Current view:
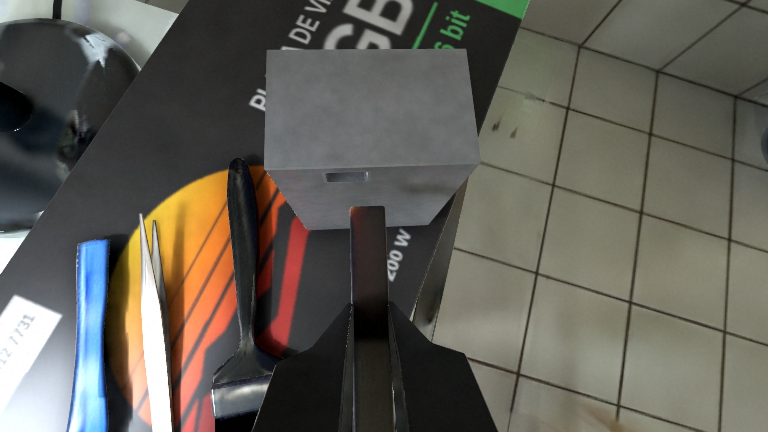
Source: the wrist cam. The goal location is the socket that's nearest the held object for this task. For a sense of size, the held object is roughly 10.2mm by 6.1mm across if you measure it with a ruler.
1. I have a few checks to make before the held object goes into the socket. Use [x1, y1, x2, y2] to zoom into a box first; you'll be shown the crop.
[240, 150, 450, 360]
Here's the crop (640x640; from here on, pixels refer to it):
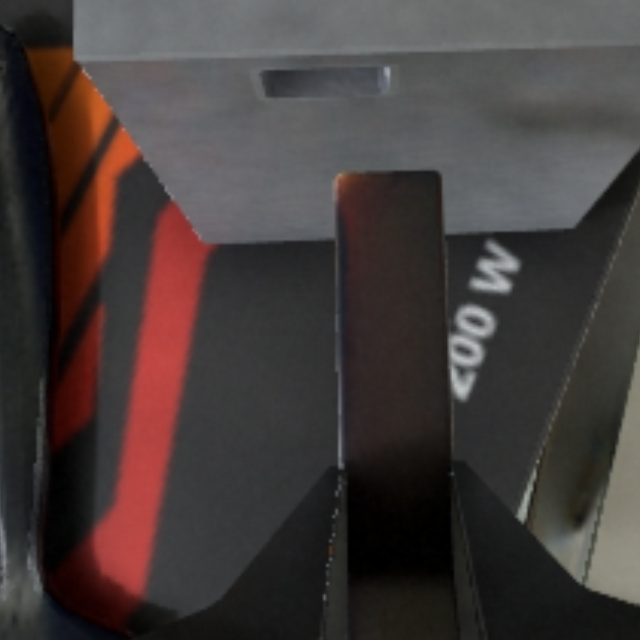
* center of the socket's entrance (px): [326, 83]
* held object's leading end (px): [388, 176]
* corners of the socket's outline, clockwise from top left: [258, 70], [390, 65], [389, 94], [266, 99]
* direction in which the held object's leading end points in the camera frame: [-0.04, -0.97, 0.24]
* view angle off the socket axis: 70 degrees
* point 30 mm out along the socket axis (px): [338, 407]
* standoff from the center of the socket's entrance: 8.1 mm
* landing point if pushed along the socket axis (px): [384, 97]
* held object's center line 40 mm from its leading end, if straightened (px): [410, 617]
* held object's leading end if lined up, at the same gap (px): [329, 166]
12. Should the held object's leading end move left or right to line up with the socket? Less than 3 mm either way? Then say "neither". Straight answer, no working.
left
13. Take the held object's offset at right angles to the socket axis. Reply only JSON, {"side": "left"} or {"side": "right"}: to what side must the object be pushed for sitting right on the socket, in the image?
{"side": "left"}
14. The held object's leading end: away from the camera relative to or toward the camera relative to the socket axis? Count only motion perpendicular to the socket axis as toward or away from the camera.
away
